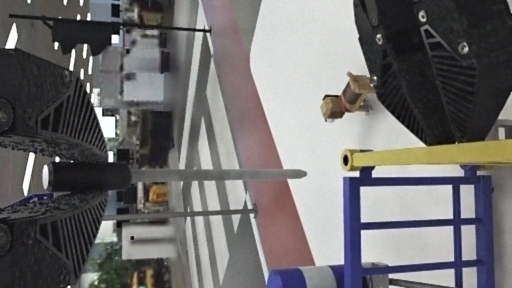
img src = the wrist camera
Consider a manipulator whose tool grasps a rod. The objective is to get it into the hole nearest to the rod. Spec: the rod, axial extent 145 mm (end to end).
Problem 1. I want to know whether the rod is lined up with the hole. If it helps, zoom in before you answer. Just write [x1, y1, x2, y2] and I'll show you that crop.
[230, 110, 380, 260]
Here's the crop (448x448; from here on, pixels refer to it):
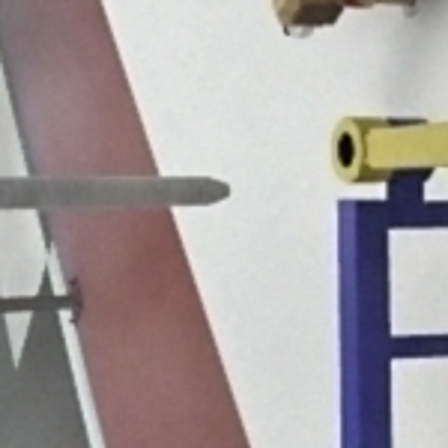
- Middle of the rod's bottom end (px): (225, 190)
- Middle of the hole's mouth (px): (345, 150)
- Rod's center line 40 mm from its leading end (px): (64, 192)
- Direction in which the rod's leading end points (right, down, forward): [0.80, 0.03, 0.60]
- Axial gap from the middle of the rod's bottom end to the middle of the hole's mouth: 27.2 mm
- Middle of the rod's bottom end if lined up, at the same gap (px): (224, 149)
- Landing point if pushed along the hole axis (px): (346, 189)
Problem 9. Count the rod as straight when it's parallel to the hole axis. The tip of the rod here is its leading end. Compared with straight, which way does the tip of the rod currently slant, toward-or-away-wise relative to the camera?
Away from the camera
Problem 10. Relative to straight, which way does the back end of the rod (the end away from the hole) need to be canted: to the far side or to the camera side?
Far side
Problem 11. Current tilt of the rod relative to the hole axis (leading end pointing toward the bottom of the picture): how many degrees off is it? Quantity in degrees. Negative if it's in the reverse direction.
0
